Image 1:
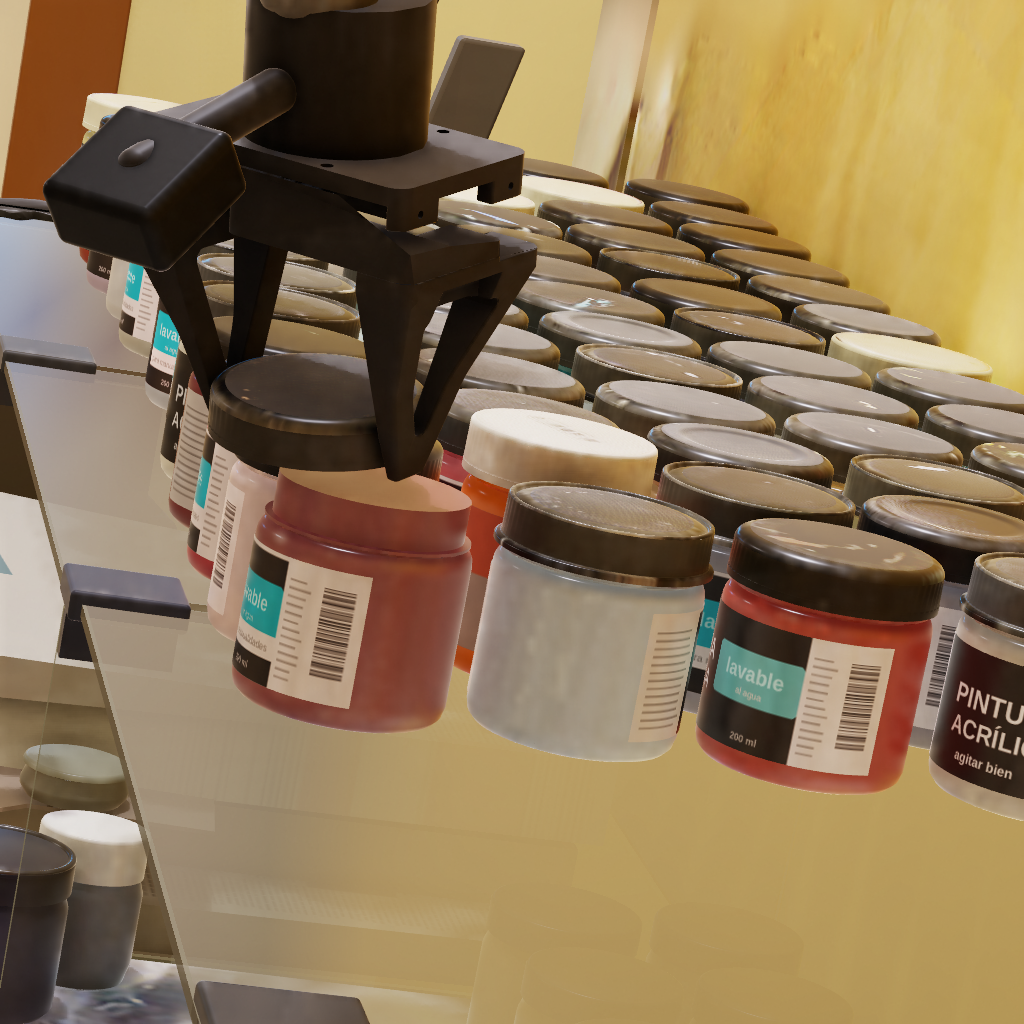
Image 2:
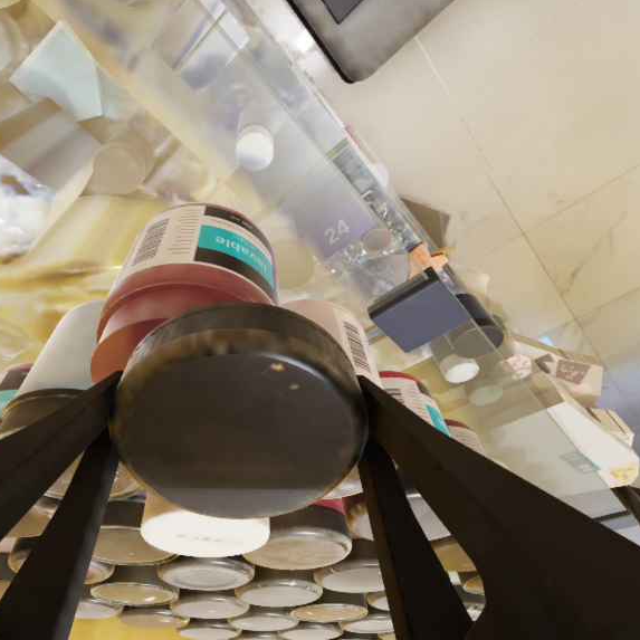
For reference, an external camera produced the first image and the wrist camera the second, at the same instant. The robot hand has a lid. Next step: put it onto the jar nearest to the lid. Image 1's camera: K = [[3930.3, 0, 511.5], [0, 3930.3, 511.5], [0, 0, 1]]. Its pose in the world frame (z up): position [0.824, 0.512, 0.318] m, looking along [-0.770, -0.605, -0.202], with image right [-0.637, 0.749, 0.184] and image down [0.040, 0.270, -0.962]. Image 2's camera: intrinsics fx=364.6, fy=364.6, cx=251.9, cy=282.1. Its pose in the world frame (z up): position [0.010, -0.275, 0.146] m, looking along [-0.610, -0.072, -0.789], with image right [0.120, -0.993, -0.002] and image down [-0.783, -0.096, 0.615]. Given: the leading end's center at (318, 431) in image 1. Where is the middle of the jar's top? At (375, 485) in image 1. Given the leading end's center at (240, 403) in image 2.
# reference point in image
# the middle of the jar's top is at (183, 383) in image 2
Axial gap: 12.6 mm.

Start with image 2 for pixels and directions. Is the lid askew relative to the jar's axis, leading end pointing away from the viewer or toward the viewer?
away

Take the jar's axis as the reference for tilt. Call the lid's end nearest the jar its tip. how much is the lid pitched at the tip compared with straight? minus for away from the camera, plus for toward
-11°

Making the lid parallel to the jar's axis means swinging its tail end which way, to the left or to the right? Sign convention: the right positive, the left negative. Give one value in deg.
+1

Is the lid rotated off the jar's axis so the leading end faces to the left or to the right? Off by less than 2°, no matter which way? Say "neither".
neither
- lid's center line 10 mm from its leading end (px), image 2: (239, 430)
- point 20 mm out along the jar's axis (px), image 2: (173, 440)
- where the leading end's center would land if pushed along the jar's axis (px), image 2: (241, 369)
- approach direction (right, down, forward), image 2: [0.00, -0.61, 0.79]
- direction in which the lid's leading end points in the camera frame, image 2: [0.00, -0.44, 0.90]
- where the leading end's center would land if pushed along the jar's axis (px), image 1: (311, 470)
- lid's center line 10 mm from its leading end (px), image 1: (320, 401)

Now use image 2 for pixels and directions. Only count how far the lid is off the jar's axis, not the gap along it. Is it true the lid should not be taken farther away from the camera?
No

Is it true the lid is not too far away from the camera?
Yes

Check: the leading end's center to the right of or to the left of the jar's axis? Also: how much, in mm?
18 mm right
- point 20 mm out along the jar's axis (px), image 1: (387, 423)

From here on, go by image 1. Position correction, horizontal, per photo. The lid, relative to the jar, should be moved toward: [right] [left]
Right

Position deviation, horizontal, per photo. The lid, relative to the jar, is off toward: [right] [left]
Left

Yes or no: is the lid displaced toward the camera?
No
